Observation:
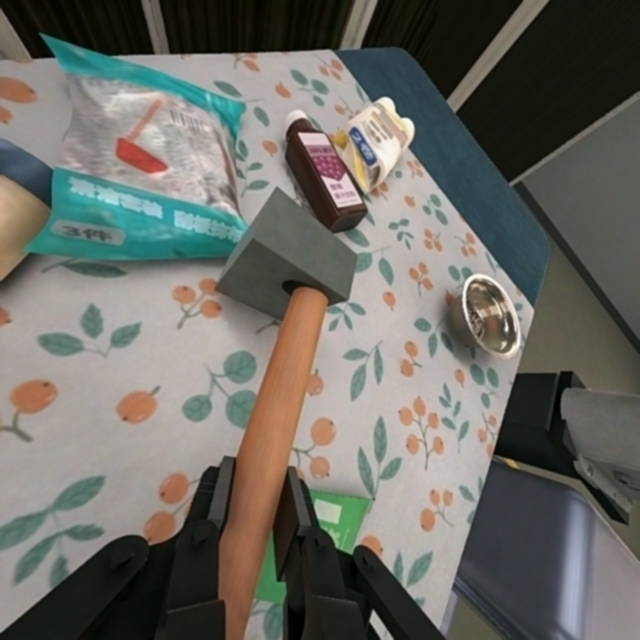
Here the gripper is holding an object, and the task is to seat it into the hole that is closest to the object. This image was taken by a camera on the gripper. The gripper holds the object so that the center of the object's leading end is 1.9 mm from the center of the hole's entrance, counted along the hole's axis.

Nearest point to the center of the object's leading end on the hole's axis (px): x=299, y=293
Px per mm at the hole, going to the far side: 0.6
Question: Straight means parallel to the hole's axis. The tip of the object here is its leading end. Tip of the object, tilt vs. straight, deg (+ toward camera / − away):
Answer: -2°
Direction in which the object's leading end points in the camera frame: [0.23, -0.89, 0.39]
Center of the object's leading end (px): x=311, y=296
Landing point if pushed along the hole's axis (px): x=311, y=294
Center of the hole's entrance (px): x=300, y=291
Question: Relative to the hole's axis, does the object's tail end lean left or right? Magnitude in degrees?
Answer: Left, 1°
